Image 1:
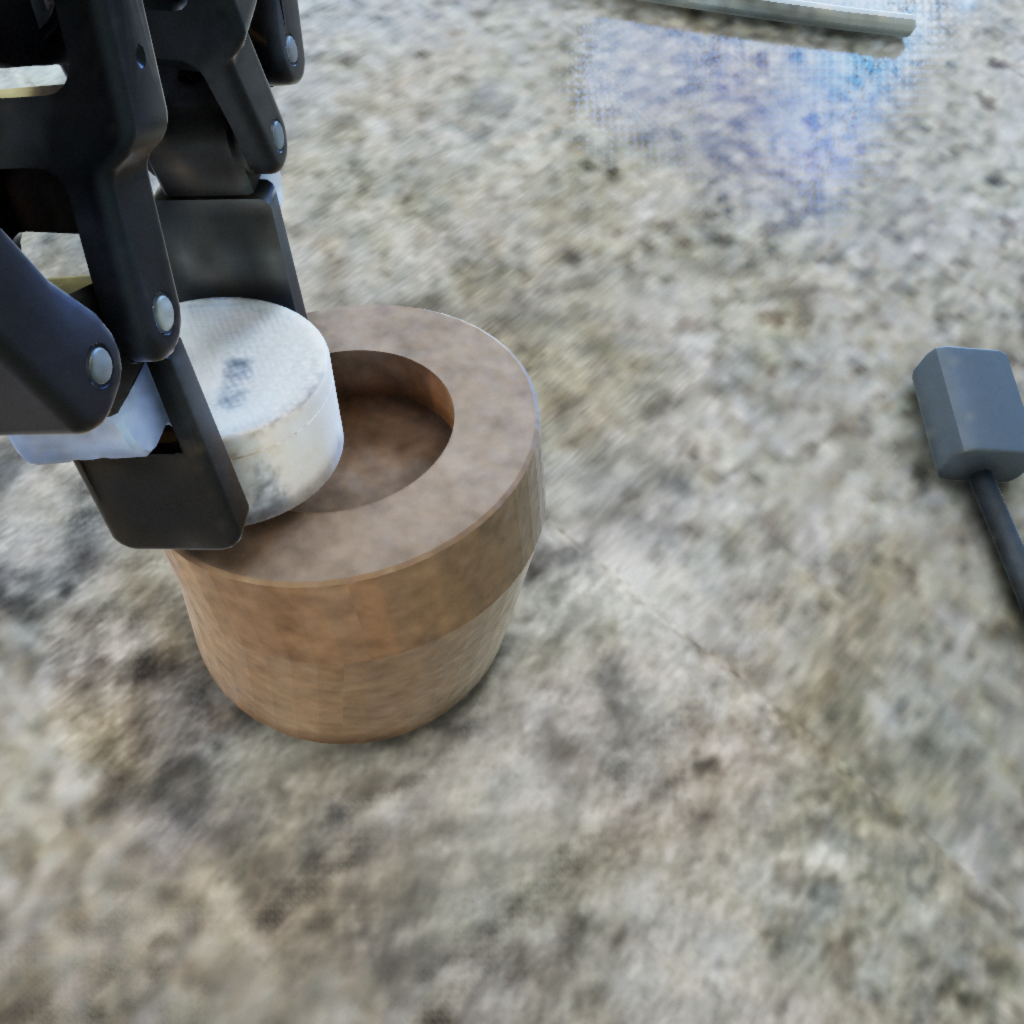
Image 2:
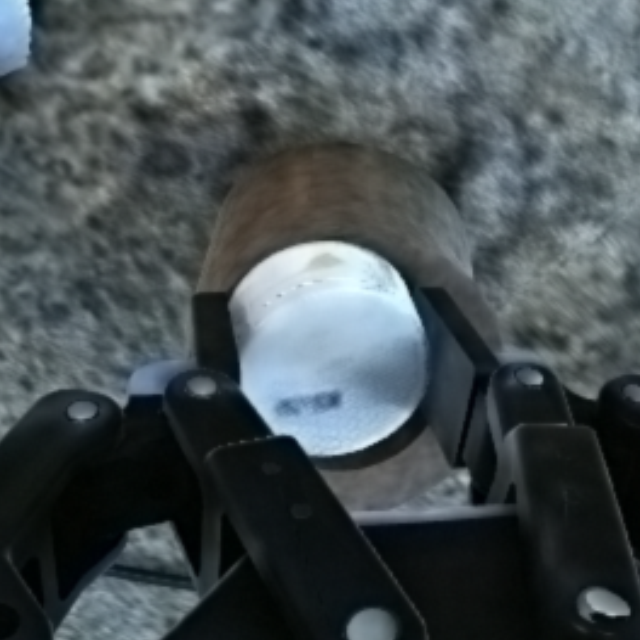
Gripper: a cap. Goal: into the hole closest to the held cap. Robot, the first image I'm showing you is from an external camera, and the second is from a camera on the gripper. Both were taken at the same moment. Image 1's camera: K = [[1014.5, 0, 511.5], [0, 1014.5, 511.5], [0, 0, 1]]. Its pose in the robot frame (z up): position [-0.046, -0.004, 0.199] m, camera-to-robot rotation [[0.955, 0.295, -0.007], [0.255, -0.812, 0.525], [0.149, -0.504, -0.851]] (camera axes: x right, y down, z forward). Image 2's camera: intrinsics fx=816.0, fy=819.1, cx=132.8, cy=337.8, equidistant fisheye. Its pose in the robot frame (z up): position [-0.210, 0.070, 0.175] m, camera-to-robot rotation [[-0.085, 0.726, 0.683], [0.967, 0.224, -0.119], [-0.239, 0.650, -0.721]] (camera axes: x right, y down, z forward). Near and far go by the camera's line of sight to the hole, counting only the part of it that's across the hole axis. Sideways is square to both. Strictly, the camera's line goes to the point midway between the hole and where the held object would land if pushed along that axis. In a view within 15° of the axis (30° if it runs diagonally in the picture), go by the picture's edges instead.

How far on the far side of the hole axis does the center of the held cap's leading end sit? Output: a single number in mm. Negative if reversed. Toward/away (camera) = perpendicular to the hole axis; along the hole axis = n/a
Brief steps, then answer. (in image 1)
Image 1: leading end at (228, 447), hole at (337, 425)
Image 2: leading end at (318, 327), hole at (349, 392)
Let g be the gap along the axis, d the offset away from image 1's camera, and s the offset to the right in image 1
s ≈ -19.7 mm
In image 1 it looks 1.0 mm out along the axis: 0.75 g + 0.66 d + 0.04 s = 1.0
In image 2 it looks -2.2 mm across the axis (right is positive): 0.99 d + 0.11 s = -2.2
Solving: g = 2.4 mm, d = 0.0 mm
So: 0.0
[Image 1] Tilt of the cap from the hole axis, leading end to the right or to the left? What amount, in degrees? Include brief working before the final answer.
Leading end at (228, 447)
10 mm back along its center line: (218, 404)
If it were straight, that would be at (212, 405)
The difference has a component of 6.4 px to the right
At about 5.97 px/mm, that's 6.4 / 5.97 = 1.1 mm
Its back end leans asin(1.1 / 10) = 6° that way, so its leading end points to the left
So: 6 degrees left
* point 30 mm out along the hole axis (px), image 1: (300, 290)
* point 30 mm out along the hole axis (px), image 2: (372, 473)
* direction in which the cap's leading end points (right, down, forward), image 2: [0.03, -0.55, 0.84]
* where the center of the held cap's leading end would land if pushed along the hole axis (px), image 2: (317, 321)
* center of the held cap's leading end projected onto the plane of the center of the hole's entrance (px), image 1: (232, 457)
